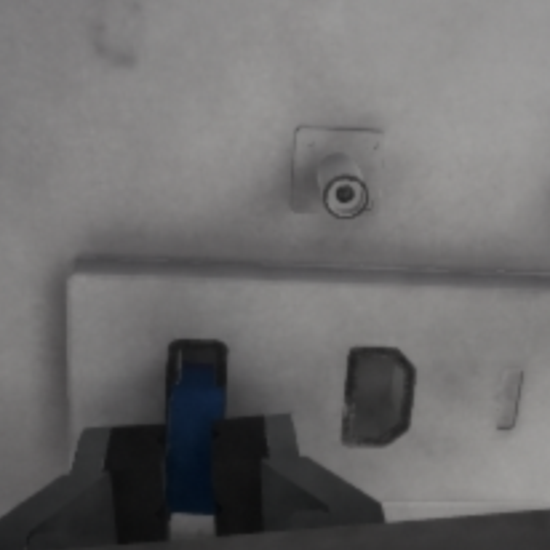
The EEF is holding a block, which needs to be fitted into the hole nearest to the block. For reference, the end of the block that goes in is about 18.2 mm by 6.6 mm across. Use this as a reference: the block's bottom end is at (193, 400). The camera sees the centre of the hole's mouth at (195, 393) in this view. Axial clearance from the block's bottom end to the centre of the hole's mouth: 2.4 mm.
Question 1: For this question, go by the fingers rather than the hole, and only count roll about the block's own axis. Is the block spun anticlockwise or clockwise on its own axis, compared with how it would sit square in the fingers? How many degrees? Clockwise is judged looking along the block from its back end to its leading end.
Clockwise, 9°
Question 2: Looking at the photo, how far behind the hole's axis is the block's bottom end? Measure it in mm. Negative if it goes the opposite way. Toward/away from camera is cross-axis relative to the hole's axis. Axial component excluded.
0.2
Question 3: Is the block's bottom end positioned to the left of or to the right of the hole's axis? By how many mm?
Left, 0.5 mm
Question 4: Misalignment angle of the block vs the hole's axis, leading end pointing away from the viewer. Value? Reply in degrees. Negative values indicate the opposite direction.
-5
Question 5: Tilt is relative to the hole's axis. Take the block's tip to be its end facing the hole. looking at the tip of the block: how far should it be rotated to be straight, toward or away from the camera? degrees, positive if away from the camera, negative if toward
+5°
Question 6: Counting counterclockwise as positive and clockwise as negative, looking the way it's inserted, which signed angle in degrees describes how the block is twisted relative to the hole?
-5°
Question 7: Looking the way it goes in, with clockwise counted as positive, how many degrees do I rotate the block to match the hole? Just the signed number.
-5
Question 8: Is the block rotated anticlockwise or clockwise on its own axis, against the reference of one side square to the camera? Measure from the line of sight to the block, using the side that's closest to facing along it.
Clockwise
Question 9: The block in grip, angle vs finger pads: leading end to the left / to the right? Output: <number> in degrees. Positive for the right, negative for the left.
0
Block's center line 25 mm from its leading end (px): (190, 485)
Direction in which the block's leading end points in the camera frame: [-0.13, -0.42, 0.90]
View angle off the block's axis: 35°
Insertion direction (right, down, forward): [-0.11, -0.33, 0.94]
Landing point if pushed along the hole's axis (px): (193, 394)
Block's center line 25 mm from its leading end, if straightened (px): (187, 473)
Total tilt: 6°
